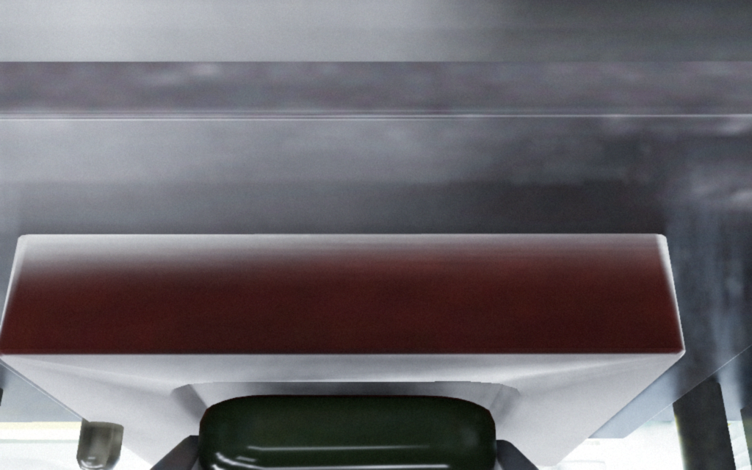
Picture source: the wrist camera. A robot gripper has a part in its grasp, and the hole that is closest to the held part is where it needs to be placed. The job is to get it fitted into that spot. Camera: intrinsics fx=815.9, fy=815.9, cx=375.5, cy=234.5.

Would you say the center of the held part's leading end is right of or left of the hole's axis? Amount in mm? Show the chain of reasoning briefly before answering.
Leading end at (350, 428), hole at (349, 426)
Gap along the axis ≈ 1.6 mm
Pushed straight in, it lands at (351, 417)
Its miss has a component of 1.5 px right
Scale that way ≈ 6.57 px/mm
Offset = 1.5 / 6.57 = 0.2 mm
Answer: right, 0.2 mm
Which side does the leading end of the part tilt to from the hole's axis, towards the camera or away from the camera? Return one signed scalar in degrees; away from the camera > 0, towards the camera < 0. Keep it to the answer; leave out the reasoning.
-1
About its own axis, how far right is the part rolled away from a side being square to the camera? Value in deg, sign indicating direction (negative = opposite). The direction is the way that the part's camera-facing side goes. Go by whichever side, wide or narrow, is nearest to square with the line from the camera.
-2
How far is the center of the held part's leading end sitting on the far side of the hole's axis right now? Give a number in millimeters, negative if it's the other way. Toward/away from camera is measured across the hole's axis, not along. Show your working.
Leading end at (350, 428), hole at (349, 426)
Gap along the axis ≈ 1.6 mm
Pushed straight in, it lands at (351, 417)
Its miss has a component of 9.0 px towards the camera
Scale that way ≈ 1.46 px/mm
Offset = 9.0 / 1.46 = 6.2 mm
Answer: -6.2
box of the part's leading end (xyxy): [191, 391, 501, 454]
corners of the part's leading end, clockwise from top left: (191, 391), (501, 392), (464, 454), (243, 453)
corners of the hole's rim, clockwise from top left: (155, 382), (531, 381), (482, 456), (223, 456)
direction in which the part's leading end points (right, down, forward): [0.00, -0.91, 0.42]
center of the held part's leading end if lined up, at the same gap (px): (349, 436)
